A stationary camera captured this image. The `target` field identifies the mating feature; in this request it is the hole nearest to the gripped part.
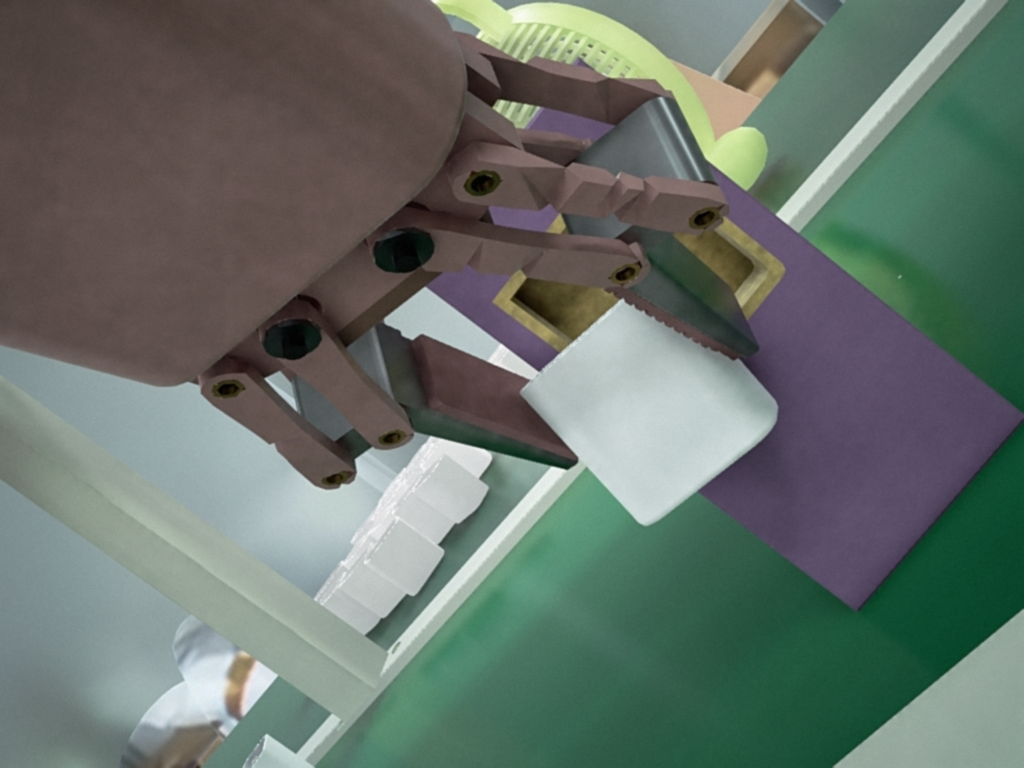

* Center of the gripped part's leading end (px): (657, 384)
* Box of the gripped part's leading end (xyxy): [548, 272, 771, 491]
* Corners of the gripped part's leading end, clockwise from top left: (548, 363), (651, 272), (771, 405), (663, 491)
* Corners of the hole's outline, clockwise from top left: (623, 150), (772, 269), (657, 412), (509, 299)
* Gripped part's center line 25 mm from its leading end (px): (643, 410)
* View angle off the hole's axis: 9°
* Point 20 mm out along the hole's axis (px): (651, 292)

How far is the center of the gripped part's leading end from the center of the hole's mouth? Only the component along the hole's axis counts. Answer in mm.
Unclear when looking along the axis: about 0 to 14 mm. A side view would settle it.
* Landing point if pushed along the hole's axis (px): (652, 377)

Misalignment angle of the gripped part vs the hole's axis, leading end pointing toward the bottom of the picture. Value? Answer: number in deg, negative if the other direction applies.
-4

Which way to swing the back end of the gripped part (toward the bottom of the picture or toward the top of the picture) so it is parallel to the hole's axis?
Up

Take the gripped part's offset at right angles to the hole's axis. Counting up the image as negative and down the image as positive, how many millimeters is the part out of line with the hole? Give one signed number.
+25 mm

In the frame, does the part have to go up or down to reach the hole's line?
It has to go up in the frame.

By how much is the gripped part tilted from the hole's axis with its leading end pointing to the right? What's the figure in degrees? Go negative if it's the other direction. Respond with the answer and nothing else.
+15

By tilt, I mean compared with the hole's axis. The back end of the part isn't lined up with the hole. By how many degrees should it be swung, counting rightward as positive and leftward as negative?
+15°

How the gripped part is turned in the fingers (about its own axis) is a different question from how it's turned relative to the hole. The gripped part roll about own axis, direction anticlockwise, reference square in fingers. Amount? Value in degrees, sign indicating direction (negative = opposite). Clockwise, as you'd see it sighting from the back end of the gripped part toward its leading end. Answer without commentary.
+6

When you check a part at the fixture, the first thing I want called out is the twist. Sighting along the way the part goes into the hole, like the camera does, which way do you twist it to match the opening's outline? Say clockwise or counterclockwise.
counterclockwise

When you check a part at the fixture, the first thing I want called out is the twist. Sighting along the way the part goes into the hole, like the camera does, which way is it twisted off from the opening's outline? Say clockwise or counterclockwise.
clockwise
